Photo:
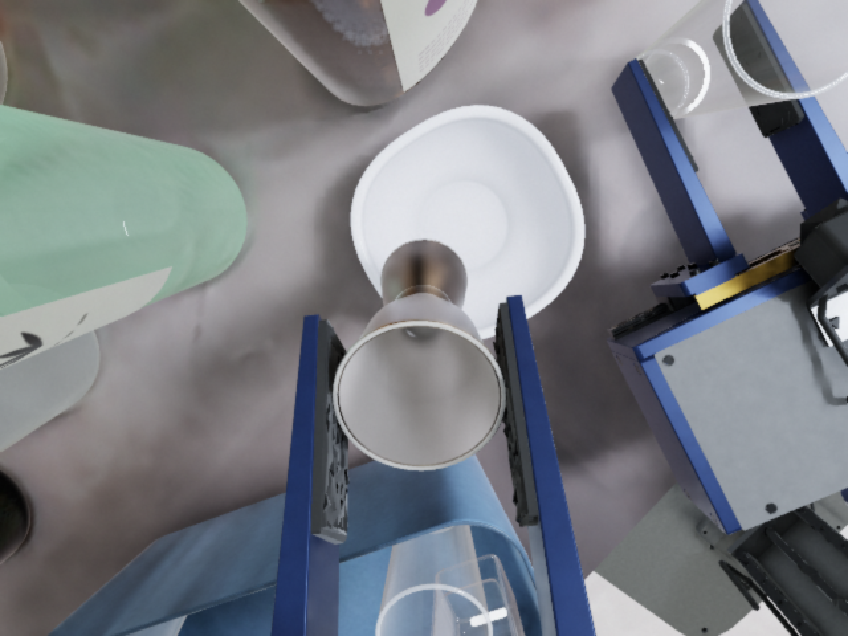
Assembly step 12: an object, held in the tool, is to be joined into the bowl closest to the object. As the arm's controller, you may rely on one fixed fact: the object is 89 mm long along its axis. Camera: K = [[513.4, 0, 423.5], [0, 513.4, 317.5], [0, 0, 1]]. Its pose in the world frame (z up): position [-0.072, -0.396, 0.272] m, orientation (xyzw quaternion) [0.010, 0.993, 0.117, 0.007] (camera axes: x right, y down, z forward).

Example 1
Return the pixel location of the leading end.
(424, 281)

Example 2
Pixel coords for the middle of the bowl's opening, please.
(467, 230)

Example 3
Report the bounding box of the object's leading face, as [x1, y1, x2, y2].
[380, 238, 467, 321]

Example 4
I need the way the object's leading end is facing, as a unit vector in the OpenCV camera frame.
[0.00, -0.40, 0.92]

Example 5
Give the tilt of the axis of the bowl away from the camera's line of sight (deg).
5.6°

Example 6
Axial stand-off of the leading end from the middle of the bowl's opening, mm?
Unclear from nearly end-on: about 16 to 40 mm. A side view would help.

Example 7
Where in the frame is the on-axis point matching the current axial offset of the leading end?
(473, 236)

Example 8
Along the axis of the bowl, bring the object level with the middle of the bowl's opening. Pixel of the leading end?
(424, 269)

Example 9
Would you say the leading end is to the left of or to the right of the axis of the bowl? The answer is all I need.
left

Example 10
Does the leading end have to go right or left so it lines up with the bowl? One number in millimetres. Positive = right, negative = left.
19.5

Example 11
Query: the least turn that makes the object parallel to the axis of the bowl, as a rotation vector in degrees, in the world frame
[10, 0, 0]

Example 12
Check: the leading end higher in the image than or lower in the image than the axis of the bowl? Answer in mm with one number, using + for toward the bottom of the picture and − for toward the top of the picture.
18.1

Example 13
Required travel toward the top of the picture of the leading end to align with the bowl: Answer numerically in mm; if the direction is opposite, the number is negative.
18.1

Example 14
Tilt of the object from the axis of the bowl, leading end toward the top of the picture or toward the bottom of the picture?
up

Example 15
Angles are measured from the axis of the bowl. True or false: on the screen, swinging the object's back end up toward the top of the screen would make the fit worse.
False

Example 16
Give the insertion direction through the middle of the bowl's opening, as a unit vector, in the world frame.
[0.00, 0.00, -1.00]

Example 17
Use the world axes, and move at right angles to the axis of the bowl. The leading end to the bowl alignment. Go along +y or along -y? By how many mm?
-y, 17.7 mm

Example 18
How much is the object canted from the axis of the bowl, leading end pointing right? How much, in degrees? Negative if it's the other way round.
-0.6
